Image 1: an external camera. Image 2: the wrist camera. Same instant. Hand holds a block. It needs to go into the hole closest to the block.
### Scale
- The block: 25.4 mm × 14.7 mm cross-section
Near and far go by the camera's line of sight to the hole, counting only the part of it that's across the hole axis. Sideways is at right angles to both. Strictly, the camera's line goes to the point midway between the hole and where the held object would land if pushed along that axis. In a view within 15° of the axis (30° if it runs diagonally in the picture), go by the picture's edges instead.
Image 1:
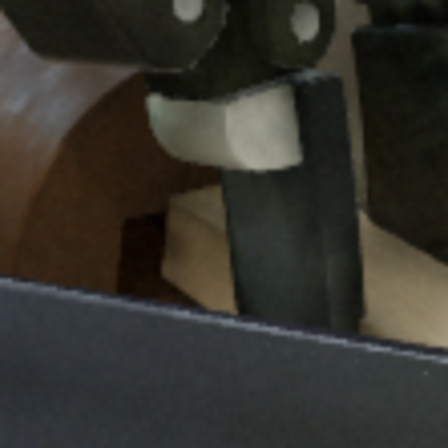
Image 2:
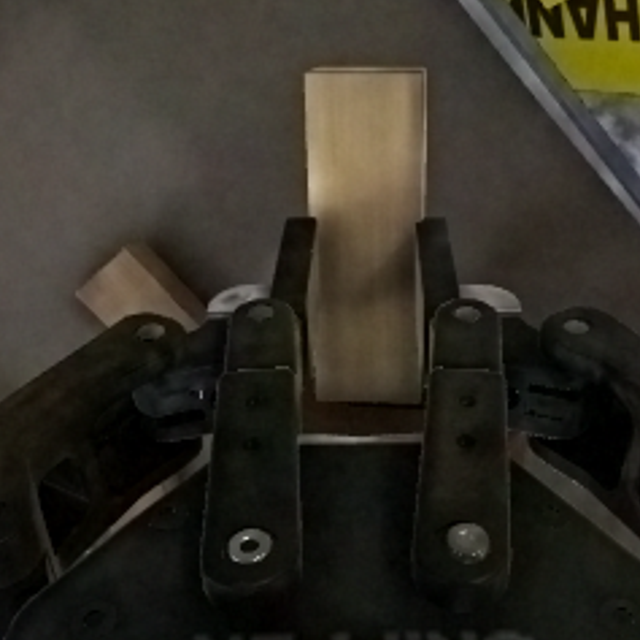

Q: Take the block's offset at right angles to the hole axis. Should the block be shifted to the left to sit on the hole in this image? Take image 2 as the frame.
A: No
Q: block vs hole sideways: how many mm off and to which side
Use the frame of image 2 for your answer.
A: 6.0 mm, left
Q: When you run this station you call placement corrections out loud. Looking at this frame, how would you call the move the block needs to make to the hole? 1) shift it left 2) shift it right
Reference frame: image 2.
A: 2
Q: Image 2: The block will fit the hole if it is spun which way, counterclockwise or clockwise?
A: clockwise
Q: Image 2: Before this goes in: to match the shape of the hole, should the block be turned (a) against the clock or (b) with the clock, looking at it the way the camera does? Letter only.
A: b
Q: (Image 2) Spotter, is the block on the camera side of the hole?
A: Yes
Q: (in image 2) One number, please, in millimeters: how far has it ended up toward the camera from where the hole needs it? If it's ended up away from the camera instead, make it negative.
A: +5.2 mm
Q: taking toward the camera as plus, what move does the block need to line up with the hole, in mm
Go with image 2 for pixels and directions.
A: -5.2 mm
